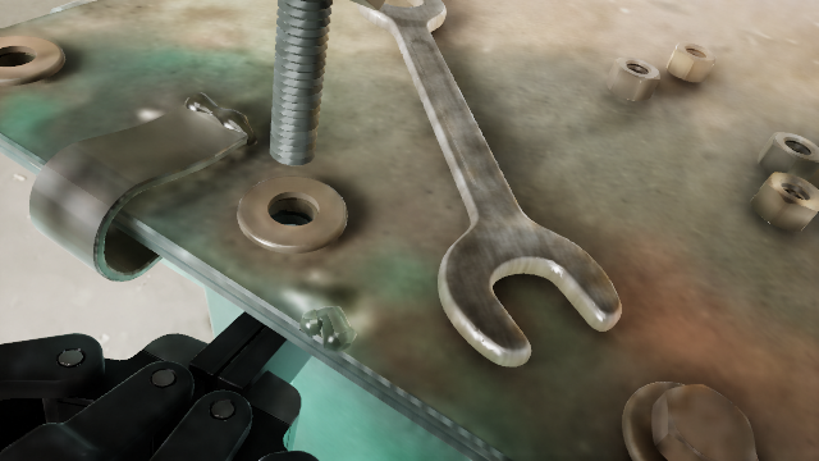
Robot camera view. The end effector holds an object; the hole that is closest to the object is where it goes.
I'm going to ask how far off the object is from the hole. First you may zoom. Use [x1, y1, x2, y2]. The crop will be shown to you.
[140, 0, 410, 270]
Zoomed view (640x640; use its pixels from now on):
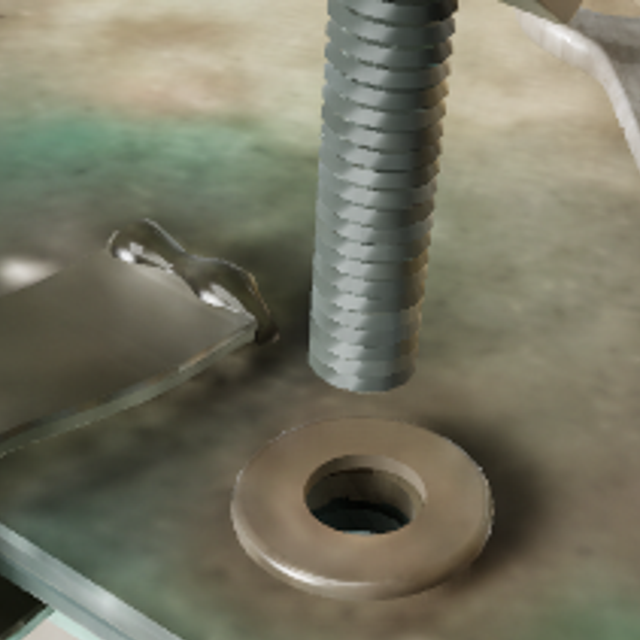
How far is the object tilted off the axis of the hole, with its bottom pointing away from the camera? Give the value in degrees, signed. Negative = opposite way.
-1
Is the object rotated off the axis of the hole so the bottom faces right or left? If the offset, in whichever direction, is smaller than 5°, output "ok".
ok
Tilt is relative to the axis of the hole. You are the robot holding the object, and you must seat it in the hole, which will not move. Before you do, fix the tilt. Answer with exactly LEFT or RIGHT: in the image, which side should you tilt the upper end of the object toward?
LEFT
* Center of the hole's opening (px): [365, 494]
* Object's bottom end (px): [362, 367]
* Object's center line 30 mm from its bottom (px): [391, 26]
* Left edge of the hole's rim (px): [303, 492]
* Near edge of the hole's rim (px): [364, 536]
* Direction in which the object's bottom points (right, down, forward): [-0.21, 0.72, 0.67]
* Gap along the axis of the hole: 14 mm
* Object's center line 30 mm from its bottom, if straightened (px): [369, 25]
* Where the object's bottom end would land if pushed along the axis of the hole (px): [359, 491]
